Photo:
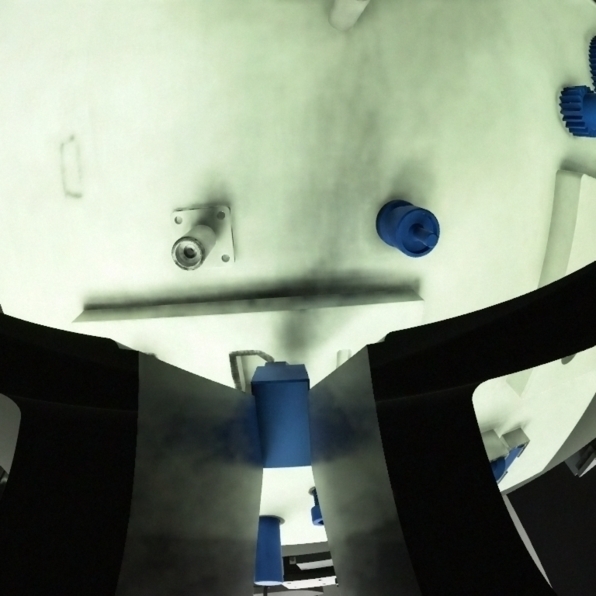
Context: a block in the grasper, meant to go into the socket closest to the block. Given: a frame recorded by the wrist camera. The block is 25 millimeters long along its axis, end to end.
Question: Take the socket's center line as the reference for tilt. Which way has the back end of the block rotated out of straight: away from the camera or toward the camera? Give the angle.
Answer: Toward the camera, 25°
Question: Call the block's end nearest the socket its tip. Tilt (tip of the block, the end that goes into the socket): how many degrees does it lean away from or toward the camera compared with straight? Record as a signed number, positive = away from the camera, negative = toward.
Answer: 25°
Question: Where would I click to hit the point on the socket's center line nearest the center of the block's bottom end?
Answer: x=254, y=402
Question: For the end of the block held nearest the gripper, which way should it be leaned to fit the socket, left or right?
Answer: right
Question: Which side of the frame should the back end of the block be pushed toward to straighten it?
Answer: Right
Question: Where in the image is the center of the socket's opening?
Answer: x=255, y=379
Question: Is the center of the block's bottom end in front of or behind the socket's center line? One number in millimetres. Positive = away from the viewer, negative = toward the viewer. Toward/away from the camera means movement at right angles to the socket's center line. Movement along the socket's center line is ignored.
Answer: -4.1
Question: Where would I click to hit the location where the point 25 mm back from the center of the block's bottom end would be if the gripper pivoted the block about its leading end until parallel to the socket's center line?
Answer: x=288, y=464
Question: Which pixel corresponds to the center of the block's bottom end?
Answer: x=283, y=392
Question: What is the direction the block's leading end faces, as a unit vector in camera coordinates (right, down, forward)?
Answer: [-0.05, 0.01, 1.00]
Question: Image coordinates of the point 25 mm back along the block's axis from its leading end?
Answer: x=283, y=427
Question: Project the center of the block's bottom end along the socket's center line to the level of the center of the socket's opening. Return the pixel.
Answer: x=281, y=369
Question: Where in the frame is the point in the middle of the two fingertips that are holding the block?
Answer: x=280, y=412
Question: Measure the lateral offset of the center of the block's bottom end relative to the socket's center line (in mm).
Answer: 9.5 mm
